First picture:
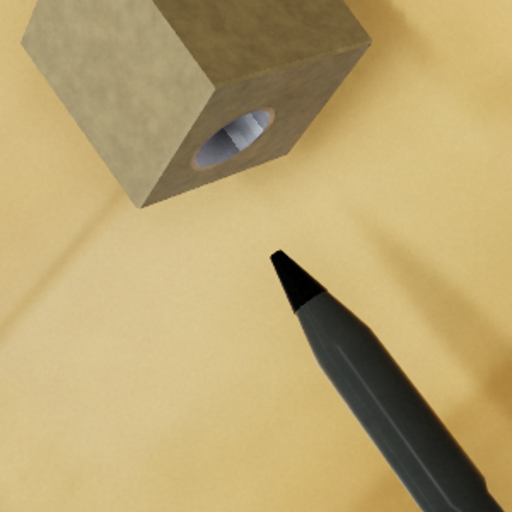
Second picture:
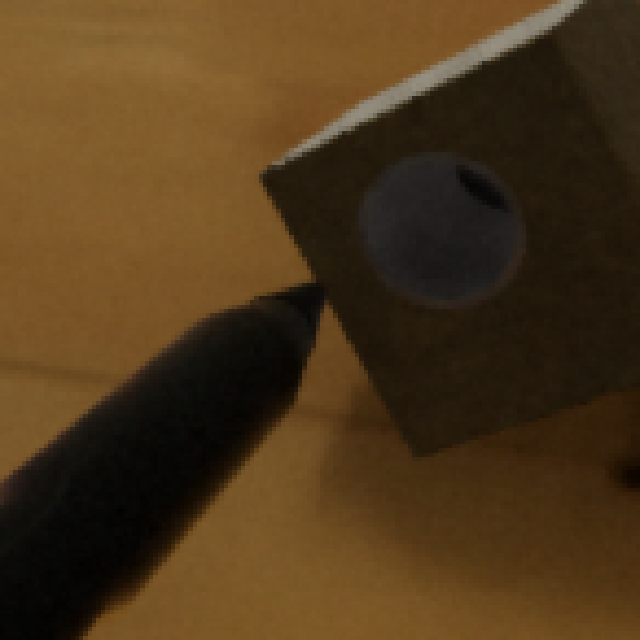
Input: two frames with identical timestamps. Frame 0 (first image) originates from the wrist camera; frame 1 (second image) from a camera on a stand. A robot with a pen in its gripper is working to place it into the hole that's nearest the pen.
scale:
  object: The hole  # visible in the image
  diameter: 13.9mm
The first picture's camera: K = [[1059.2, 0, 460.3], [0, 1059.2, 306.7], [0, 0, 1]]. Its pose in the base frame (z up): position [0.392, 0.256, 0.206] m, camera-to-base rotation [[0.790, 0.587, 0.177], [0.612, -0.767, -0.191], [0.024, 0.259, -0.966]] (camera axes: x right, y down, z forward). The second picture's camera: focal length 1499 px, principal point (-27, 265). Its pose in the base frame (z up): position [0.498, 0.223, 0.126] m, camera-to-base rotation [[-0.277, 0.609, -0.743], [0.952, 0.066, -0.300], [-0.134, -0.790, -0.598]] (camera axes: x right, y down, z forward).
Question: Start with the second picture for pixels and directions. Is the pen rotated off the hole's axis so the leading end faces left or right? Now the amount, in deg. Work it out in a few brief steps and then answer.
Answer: Leading end at (315, 293)
50 mm back along its center line: (38, 568)
If it were straight, that would be at (29, 558)
The difference has a component of 9.9 px right
At about 15.09 px/mm, that's 9.9 / 15.09 = 0.7 mm
Its tail end leans asin(0.7 / 50) = 1° that way, so its leading end points left
So: Left, 1°
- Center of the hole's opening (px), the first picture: (233, 139)
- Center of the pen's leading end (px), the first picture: (275, 253)
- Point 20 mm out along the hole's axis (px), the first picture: (306, 241)
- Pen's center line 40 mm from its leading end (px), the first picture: (426, 458)
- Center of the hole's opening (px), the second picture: (439, 231)
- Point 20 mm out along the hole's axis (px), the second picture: (372, 300)
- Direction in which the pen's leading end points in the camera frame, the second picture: [0.52, -0.32, 0.79]
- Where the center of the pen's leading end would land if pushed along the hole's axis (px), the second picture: (380, 232)
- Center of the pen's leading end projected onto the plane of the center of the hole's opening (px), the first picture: (209, 161)
